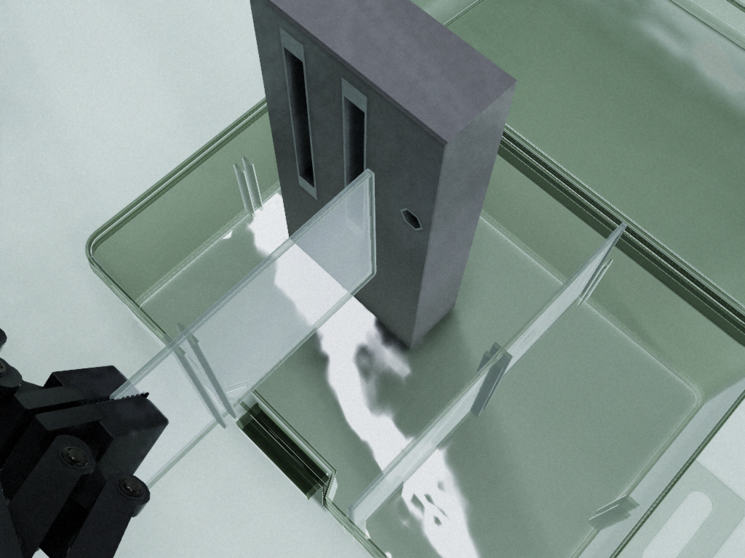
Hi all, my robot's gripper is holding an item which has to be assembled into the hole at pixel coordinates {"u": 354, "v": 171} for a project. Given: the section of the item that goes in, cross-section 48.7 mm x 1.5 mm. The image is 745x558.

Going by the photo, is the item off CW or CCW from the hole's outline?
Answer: It's off 3° CCW.
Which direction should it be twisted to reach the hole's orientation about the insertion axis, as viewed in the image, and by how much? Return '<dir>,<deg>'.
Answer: clockwise,3
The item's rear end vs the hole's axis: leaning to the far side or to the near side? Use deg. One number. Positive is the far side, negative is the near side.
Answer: -1
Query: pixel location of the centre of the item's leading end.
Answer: (373, 226)
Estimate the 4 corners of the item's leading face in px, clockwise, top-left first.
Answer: (369, 166), (374, 170), (376, 273), (372, 270)
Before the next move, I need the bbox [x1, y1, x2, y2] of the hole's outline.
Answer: [344, 96, 364, 230]
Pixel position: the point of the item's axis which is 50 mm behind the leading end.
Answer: (219, 367)
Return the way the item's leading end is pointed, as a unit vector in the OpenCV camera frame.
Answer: [0.69, -0.65, 0.32]
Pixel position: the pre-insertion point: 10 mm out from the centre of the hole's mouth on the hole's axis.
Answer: (325, 196)
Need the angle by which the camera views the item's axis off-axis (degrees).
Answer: 69°
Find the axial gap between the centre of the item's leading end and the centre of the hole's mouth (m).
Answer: 0.0053 m
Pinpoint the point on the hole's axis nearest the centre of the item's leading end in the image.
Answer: (339, 184)
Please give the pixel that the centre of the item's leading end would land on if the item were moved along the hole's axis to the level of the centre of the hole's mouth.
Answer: (388, 212)
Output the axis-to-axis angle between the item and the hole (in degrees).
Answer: 1°
